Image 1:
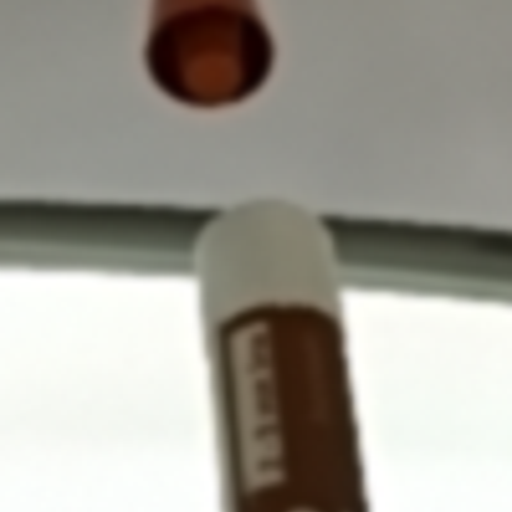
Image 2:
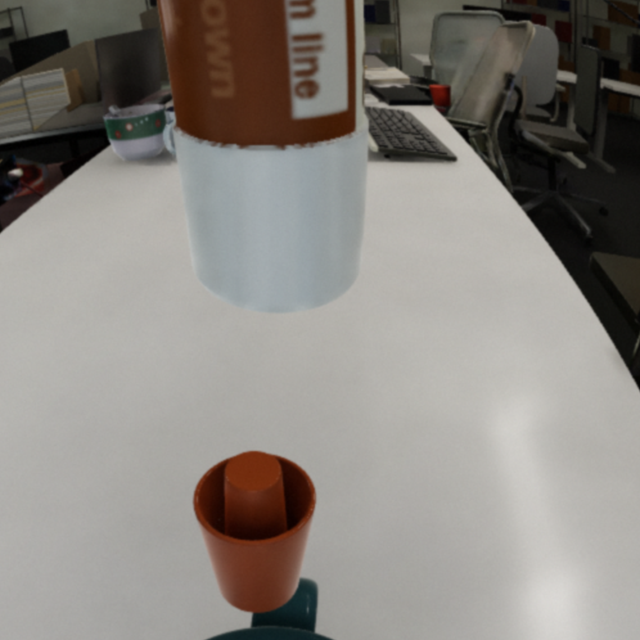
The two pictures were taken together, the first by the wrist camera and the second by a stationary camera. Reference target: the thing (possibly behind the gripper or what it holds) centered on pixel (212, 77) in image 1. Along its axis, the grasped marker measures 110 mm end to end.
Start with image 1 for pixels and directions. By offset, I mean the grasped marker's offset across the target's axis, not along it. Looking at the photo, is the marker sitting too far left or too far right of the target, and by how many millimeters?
Too far right, 4 mm

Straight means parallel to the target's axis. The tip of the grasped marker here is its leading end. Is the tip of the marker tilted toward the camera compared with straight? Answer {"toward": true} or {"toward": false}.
{"toward": true}

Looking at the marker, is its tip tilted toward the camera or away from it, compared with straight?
toward

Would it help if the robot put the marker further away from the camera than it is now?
No

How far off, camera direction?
3 mm too far from the camera.
